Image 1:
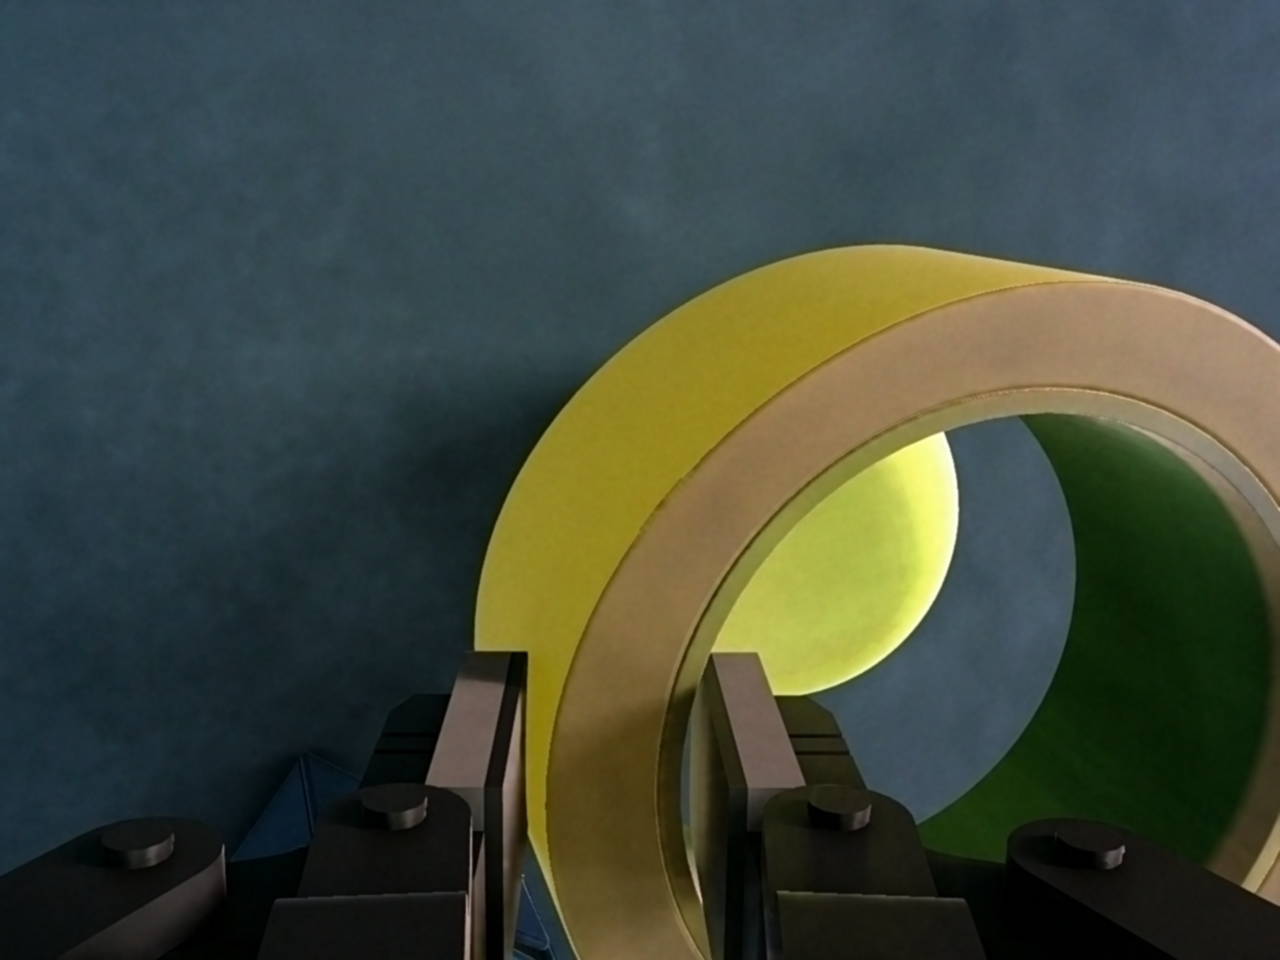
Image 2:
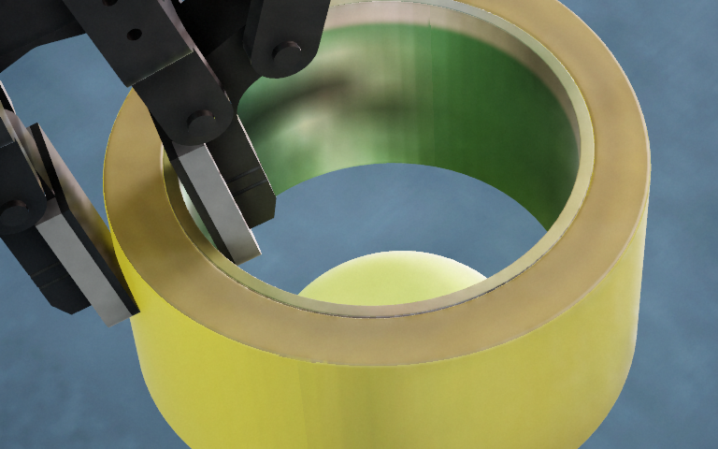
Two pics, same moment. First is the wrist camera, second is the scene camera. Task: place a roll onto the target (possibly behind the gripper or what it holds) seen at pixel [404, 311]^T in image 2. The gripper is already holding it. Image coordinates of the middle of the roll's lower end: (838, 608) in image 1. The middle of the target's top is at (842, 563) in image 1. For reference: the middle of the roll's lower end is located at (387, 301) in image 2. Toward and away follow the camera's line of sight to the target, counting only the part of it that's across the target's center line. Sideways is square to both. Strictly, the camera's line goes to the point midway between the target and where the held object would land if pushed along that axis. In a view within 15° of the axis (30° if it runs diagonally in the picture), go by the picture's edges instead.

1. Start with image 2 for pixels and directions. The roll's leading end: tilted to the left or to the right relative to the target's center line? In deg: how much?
3° right
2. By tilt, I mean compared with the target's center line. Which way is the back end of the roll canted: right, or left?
It's canted left.
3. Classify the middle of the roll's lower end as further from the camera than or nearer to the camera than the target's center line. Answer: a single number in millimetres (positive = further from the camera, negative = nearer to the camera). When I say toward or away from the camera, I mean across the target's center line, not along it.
-4.8
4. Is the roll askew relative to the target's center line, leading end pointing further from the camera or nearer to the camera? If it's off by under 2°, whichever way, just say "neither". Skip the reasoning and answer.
neither
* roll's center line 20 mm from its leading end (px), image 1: (898, 656)
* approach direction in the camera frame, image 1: [-0.29, -0.25, 0.92]
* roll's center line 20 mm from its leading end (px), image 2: (383, 240)
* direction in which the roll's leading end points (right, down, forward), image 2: [0.05, 0.63, 0.77]
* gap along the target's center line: 9.9 mm
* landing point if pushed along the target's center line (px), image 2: (387, 329)
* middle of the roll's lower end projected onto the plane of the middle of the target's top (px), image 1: (810, 585)
